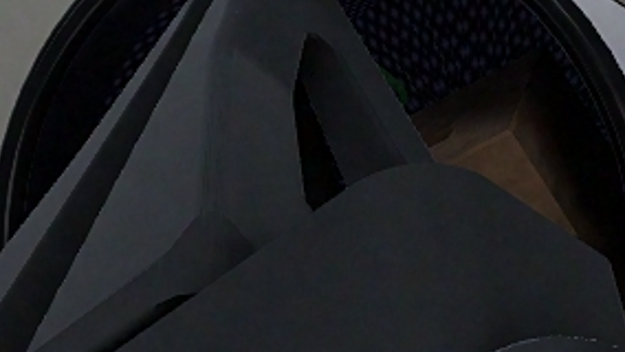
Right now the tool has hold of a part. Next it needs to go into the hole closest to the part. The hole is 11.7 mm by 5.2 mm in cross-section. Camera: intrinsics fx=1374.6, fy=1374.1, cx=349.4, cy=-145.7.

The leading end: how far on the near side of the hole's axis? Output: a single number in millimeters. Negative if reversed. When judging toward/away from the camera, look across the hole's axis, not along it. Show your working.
Leading end at (398, 110), hole at (418, 147)
Gap along the axis ≈ 6.5 mm
Pushed straight in, it lands at (425, 151)
Its miss has a component of 7.2 px to the near side
Scale that way ≈ 1.81 px/mm
Offset = 7.2 / 1.81 = 4.0 mm
Final answer: 4.0
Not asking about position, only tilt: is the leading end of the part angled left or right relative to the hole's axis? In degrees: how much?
right, 16 deg
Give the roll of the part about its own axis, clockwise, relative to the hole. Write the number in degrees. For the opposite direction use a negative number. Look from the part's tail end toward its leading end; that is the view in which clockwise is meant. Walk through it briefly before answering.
Across its leading end, its midline runs from (383, 119) to (414, 101)
Matched to the hole, that would run from (382, 122) to (414, 98)
So it's rolled about 11° clockwise
Final answer: 11
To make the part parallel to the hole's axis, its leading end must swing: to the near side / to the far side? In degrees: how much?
near side, 18 deg
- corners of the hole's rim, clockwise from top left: (388, 158), (457, 121), (450, 137), (378, 174)
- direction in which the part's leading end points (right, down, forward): [0.70, 0.63, 0.34]
